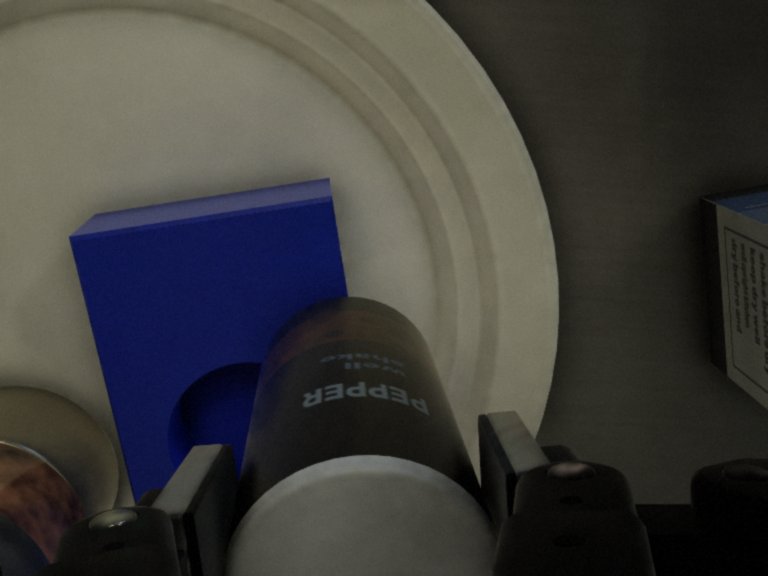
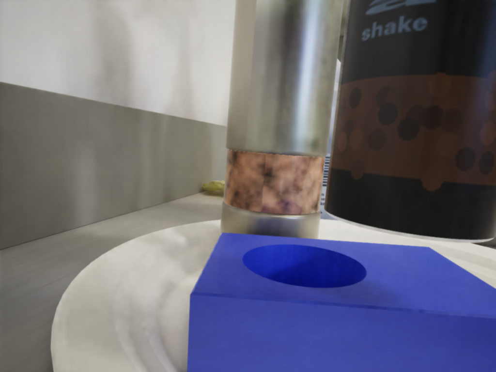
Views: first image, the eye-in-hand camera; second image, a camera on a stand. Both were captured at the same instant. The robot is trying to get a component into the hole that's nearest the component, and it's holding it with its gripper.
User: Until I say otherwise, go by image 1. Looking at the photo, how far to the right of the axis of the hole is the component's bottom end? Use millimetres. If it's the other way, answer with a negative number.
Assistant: 23

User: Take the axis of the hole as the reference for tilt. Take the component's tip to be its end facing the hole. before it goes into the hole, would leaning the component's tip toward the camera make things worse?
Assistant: no

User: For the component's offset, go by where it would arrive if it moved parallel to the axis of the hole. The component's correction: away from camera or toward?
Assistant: Away from the camera.

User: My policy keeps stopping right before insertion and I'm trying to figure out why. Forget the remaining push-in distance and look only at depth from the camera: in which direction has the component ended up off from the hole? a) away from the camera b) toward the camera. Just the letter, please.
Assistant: b

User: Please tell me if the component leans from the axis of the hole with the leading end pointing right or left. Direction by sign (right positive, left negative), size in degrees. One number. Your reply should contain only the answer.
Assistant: 1

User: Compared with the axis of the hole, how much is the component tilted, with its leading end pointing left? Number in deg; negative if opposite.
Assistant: -1

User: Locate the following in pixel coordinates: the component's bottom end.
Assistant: [347, 379]

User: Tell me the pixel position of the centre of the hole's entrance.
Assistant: [250, 439]

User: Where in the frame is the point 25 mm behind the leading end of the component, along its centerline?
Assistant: [351, 422]

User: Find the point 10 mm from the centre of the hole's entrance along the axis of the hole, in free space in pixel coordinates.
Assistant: [248, 457]

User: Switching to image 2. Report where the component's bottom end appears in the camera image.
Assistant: [402, 221]

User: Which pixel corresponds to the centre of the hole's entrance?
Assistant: [302, 262]

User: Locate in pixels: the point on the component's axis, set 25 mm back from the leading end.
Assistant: [416, 123]

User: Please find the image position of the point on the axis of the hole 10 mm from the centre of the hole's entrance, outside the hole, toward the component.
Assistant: [305, 234]

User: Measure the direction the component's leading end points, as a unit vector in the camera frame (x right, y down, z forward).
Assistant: [-0.09, 0.99, 0.12]

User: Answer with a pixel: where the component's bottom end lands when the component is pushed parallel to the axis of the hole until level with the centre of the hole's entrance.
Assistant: [392, 303]

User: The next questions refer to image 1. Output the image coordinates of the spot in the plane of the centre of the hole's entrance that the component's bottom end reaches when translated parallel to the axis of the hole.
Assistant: [344, 347]
